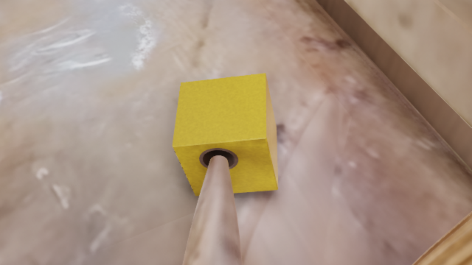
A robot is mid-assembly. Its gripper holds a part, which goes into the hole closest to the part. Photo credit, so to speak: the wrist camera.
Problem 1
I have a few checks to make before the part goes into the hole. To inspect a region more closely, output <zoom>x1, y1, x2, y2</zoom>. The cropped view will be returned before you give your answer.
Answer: <zoom>140, 85, 320, 265</zoom>
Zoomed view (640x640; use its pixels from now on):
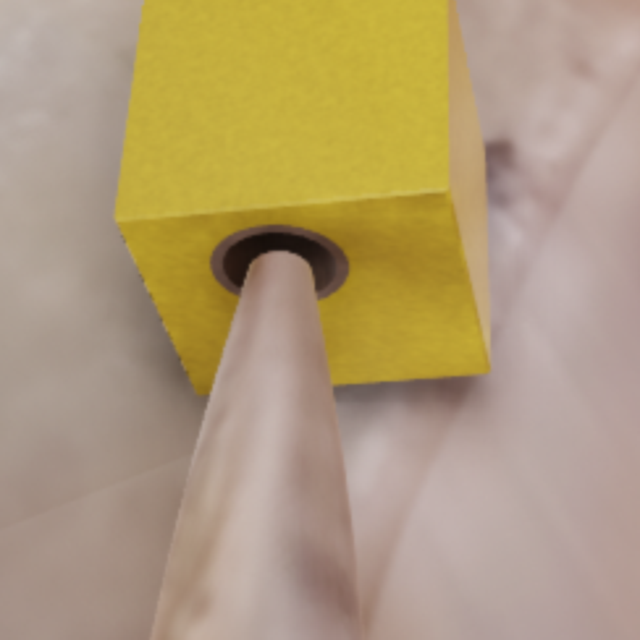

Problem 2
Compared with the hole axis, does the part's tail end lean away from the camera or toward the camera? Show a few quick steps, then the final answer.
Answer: If it were straight, the part would be seen about 54° from end-on
It's seen about 46° from end-on
Its tail end leans 54 - 46 = 8° toward the camera, so its leading end points away from the camera
Answer: Toward

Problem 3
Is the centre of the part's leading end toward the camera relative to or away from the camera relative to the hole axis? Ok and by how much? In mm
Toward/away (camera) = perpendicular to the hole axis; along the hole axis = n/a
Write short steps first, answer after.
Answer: Leading end at [280, 262], hole at [279, 266]
Gap along the axis ≈ 6.4 mm
Pushed straight in, it lands at [283, 225]
Its miss has a component of 41.7 px toward the camera
Scale that way ≈ 4.28 px/mm
Offset = 41.7 / 4.28 = 9.7 mm
Answer: Toward, 9.7 mm

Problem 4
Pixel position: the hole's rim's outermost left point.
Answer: [222, 263]

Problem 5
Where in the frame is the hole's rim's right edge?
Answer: [336, 270]

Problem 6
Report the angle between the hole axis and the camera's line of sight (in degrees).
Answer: 54°

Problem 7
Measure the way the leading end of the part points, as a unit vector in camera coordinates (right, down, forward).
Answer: [0.02, -0.68, 0.74]
